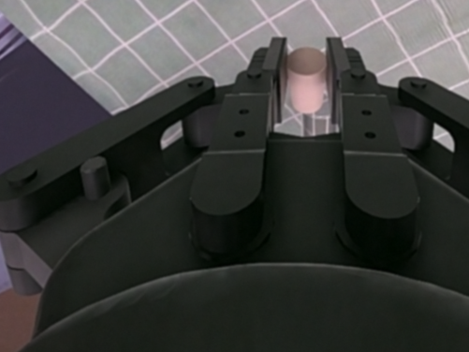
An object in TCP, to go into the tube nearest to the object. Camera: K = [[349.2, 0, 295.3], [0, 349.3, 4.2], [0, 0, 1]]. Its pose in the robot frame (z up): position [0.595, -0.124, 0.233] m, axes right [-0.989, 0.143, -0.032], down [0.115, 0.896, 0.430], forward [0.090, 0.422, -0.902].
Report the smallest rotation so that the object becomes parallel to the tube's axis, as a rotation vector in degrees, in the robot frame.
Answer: [8, -1, 0]
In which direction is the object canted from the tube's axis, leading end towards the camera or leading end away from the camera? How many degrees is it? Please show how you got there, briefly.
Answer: Leading end at (307, 101)
20 mm back along its center line: (306, 72)
If it were straight, that would be at (306, 68)
The difference has a component of 3.7 px towards the camera
At about 1.31 px/mm, that's 3.7 / 1.31 = 2.8 mm
Its rear end leans asin(2.8 / 20) = 8° that way, so its leading end points away from the camera
So: Away, 8 degrees
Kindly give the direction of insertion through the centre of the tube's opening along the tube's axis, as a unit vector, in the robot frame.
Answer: [0.12, 0.99, -0.01]
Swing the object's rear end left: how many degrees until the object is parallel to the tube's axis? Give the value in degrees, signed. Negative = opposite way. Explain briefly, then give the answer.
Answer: Leading end at (307, 101)
20 mm back along its center line: (306, 72)
If it were straight, that would be at (306, 68)
The difference has a component of 0.1 px right
At about 2.14 px/mm, that's 0.1 / 2.14 = 0.0 mm
Its rear end leans asin(0.0 / 20) = 0° that way
So: 0
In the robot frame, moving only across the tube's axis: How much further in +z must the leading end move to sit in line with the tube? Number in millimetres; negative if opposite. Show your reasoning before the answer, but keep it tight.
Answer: Move right ≈ 6.6 mm, along [-0.99, 0.12, 0.01]
Move away from the camera ≈ 0.8 mm, along [-0.01, -0.01, -1.00]
z: 6.6 × 0.01 + 0.8 × -1.0 = -0.7 mm
So: -0.7
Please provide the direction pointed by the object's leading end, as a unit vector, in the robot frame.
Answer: [0.12, 0.98, -0.15]
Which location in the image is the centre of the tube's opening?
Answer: (320, 103)
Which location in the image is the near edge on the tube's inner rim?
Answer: (320, 115)
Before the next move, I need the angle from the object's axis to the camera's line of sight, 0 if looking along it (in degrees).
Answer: 40 degrees
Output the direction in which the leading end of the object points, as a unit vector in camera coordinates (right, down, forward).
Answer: [0.03, 0.83, 0.56]
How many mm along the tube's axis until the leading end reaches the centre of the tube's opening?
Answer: 1.7 mm
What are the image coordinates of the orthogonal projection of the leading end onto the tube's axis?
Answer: (320, 100)
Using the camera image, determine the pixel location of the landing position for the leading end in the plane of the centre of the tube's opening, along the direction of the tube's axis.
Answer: (307, 104)
